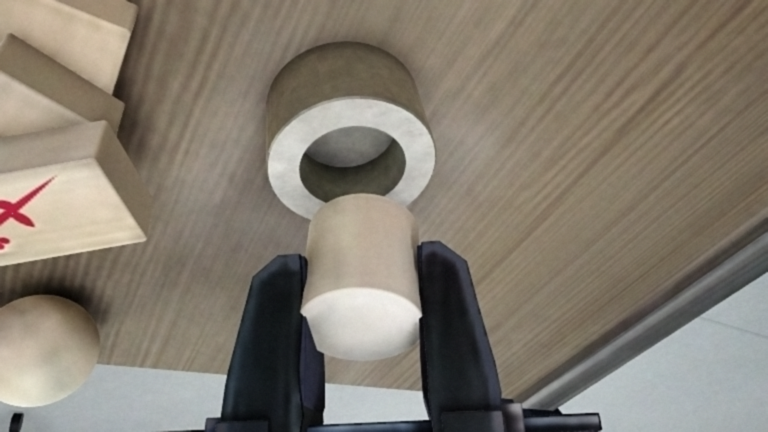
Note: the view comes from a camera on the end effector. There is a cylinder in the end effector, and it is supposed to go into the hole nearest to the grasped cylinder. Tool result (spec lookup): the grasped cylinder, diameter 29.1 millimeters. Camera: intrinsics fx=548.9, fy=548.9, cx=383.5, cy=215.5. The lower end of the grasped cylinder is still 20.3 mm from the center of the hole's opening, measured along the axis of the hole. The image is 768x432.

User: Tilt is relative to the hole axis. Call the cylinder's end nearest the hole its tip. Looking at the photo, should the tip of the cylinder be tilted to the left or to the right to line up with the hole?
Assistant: To the left.
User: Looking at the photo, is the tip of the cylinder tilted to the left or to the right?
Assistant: To the right.
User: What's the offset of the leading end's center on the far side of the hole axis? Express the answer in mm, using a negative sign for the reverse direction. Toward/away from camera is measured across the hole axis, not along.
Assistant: 4.8
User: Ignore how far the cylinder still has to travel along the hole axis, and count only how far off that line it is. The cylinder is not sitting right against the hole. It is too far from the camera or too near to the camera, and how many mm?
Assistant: Too far from the camera, by 4.8 mm.
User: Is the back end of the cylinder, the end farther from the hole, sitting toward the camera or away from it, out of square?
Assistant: Toward the camera
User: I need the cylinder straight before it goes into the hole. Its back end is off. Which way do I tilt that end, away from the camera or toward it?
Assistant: Away from the camera.
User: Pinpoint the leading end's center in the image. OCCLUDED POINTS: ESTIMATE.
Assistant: x=363, y=233
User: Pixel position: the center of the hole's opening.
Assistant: x=353, y=168
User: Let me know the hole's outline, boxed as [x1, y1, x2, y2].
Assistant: [299, 125, 405, 206]
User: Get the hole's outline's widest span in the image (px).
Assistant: 107
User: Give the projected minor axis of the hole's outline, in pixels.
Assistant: 79
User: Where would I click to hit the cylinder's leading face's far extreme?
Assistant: x=369, y=268
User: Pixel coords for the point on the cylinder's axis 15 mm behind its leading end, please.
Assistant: x=362, y=277
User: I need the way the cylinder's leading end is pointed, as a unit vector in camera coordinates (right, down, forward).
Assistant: [0.00, -0.70, 0.71]
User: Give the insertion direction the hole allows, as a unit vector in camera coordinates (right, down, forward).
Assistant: [-0.15, -0.73, 0.67]
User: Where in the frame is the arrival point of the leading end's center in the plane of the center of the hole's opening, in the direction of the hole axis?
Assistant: x=355, y=181
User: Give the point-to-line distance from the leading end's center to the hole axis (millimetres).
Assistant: 4.8
